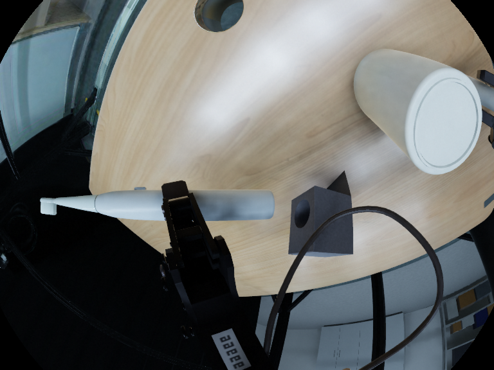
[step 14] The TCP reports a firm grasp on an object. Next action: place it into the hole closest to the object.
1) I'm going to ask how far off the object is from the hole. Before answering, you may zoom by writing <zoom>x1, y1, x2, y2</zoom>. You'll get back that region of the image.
<zoom>140, 90, 350, 300</zoom>
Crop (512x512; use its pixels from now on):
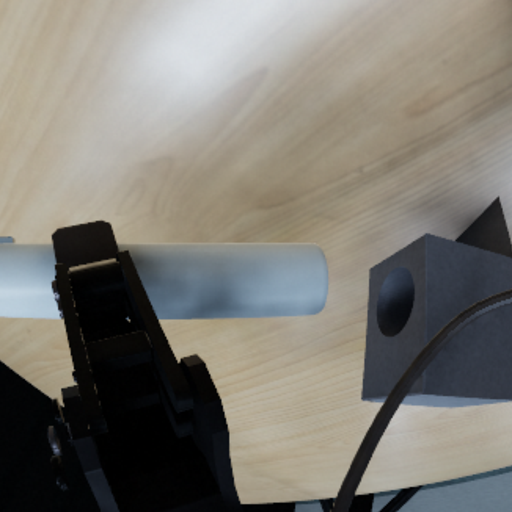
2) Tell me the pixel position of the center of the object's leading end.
(317, 278)
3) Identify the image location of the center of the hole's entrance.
(394, 301)
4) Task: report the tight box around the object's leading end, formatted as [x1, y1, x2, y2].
[306, 243, 330, 314]
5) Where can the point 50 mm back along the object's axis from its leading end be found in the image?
(165, 281)
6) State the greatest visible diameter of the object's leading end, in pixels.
71 px
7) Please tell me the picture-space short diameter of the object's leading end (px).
24 px
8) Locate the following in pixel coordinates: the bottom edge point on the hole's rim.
(386, 336)
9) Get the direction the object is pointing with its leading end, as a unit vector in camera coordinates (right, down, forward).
[0.98, 0.00, 0.22]
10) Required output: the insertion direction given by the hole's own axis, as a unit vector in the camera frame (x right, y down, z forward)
[0.95, 0.23, 0.21]
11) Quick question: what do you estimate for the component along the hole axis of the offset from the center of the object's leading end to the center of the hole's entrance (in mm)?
33 mm
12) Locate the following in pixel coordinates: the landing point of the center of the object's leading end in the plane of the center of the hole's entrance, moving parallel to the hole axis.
(400, 296)
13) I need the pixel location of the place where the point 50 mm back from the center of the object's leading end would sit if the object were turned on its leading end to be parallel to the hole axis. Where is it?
(169, 245)
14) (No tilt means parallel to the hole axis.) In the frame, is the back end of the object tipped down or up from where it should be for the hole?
down
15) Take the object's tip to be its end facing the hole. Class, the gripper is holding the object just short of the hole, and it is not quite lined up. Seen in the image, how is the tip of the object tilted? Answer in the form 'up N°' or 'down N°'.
up 13°
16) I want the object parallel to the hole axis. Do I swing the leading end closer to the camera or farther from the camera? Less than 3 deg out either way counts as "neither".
neither
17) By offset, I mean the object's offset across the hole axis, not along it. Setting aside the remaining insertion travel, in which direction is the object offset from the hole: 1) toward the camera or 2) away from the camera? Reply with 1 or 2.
1
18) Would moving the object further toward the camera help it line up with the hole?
No
